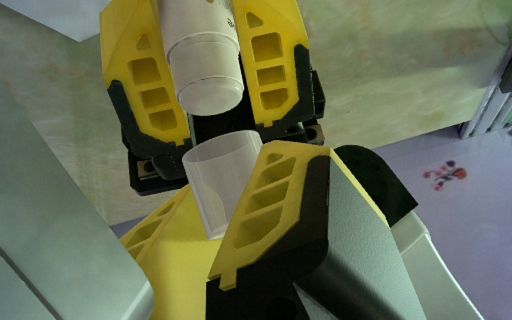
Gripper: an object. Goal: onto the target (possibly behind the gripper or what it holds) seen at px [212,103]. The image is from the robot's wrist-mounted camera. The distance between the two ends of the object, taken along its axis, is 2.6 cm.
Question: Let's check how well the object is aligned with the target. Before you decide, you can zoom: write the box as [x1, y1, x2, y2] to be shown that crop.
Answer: [110, 80, 290, 260]
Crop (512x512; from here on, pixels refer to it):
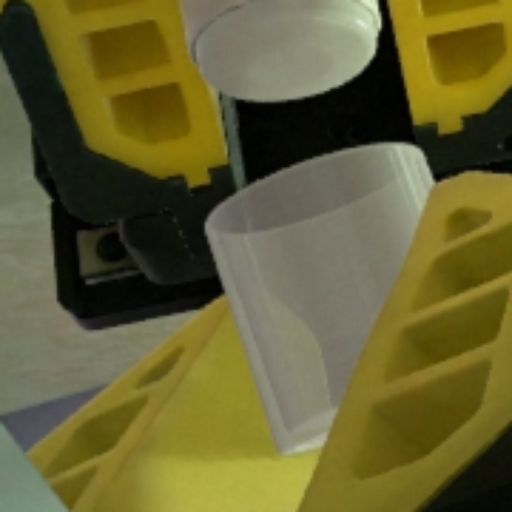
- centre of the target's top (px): (292, 67)
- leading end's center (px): (314, 190)
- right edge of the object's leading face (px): (422, 153)
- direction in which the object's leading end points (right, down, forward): [-0.34, -0.92, 0.20]
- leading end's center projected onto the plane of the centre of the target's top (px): (289, 69)
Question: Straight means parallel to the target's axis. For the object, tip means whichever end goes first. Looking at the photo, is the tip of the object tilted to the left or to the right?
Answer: To the left.
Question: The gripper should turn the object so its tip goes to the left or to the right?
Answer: So the tip goes to the right.
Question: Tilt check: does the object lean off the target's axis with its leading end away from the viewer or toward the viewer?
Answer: toward
